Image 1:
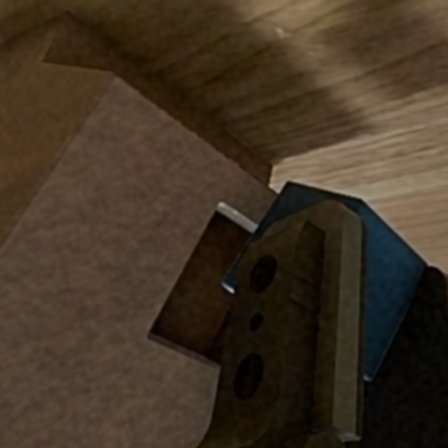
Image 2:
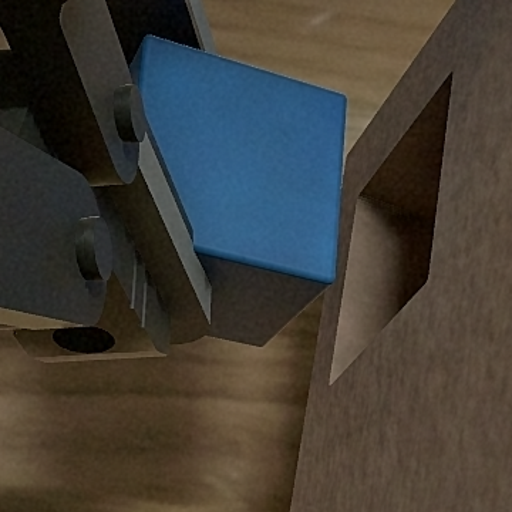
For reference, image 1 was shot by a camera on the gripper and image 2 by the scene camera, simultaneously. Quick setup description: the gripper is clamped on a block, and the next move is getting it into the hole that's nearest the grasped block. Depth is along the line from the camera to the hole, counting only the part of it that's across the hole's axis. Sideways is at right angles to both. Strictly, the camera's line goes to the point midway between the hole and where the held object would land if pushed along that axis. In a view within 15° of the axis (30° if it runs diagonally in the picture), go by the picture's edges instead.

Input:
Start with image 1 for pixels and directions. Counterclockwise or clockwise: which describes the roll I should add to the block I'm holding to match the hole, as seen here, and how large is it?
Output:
Counterclockwise, 6.3°.

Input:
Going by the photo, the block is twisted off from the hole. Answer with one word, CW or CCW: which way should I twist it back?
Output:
CCW

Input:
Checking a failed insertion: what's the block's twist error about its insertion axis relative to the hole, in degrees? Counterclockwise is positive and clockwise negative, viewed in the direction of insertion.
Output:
-6.3°

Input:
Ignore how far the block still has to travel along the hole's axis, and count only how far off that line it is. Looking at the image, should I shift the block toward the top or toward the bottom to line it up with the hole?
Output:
Shift it toward the bottom of the image.

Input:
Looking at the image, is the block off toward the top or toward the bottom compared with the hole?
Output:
It's off toward the top of the image.

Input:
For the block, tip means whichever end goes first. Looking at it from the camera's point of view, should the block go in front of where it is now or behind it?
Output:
front

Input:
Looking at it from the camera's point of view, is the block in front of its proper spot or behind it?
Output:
behind

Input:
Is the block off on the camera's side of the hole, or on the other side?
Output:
the other side

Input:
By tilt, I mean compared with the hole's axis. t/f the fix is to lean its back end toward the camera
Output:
false

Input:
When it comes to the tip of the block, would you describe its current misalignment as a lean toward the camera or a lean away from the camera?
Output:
Away
